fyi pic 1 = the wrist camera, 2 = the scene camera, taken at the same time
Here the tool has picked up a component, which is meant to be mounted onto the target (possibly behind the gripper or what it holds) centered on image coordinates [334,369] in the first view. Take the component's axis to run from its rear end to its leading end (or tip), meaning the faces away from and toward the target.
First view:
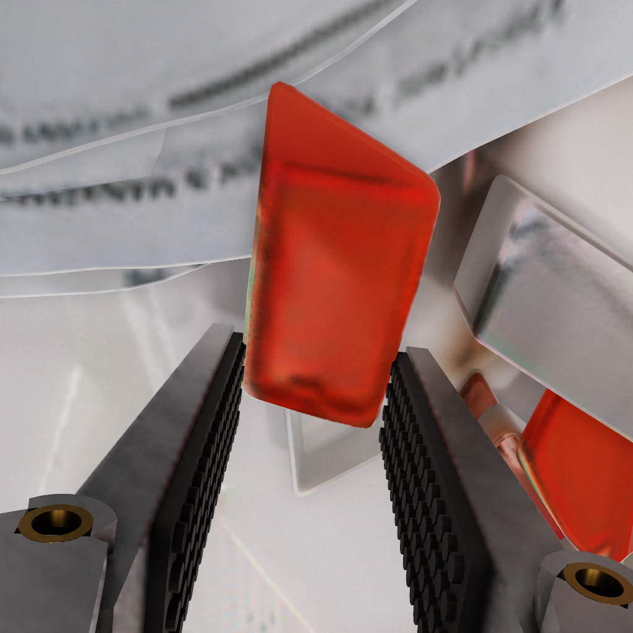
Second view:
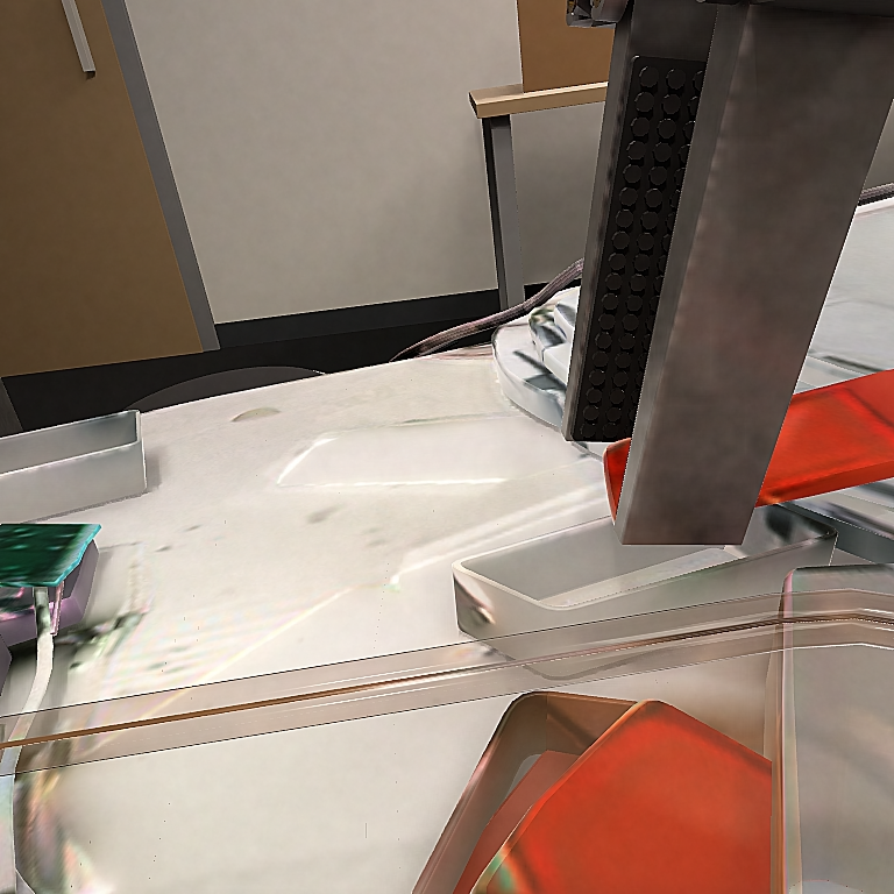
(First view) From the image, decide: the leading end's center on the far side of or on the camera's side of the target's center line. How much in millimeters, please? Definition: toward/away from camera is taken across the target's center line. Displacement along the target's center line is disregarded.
27.8 mm to the camera's side
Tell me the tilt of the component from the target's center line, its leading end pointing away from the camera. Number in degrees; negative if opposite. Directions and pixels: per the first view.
-7
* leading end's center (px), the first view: (333, 272)
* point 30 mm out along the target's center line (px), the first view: (333, 452)
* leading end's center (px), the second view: (769, 459)
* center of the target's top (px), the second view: (638, 543)
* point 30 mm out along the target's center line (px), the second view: (636, 406)
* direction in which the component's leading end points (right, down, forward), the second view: [0.24, 0.85, 0.47]
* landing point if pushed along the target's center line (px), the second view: (765, 511)
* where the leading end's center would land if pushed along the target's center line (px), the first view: (334, 249)
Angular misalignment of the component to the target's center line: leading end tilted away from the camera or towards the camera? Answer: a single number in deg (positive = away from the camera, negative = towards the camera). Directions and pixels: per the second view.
4
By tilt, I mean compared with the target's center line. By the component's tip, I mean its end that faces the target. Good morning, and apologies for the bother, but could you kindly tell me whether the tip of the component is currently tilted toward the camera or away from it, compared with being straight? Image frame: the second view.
Away
